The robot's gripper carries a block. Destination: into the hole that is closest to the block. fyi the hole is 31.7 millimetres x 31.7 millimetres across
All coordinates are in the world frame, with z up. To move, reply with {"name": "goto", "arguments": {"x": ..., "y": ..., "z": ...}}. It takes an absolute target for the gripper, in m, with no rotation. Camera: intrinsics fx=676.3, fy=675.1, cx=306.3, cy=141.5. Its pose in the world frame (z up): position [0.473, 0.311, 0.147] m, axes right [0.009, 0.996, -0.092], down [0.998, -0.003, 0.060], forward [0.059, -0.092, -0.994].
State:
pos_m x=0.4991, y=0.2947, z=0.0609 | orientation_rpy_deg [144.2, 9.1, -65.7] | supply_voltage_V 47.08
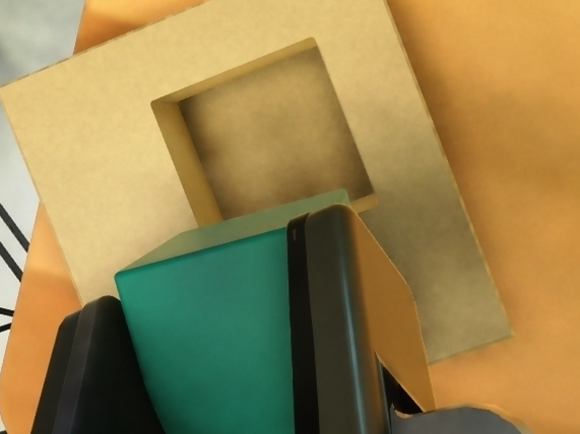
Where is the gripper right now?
x=0.4991, y=0.2947, z=0.0609

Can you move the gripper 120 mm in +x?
{"name": "goto", "arguments": {"x": 0.6191, "y": 0.2947, "z": 0.0609}}
